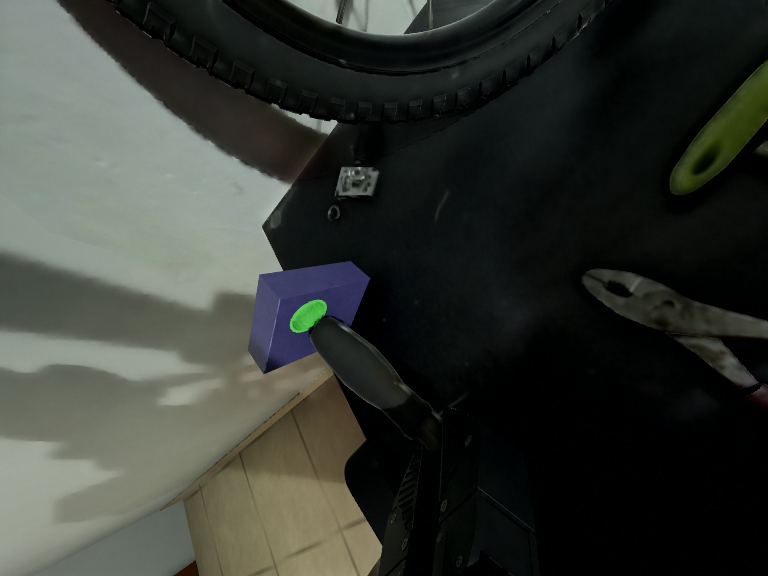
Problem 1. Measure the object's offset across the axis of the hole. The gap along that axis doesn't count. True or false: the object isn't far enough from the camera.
False

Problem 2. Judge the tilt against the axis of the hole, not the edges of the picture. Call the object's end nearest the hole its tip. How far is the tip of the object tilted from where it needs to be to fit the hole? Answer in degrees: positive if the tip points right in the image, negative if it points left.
-3°

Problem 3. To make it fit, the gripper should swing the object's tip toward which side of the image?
Right

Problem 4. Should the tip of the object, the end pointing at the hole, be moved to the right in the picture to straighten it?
Yes
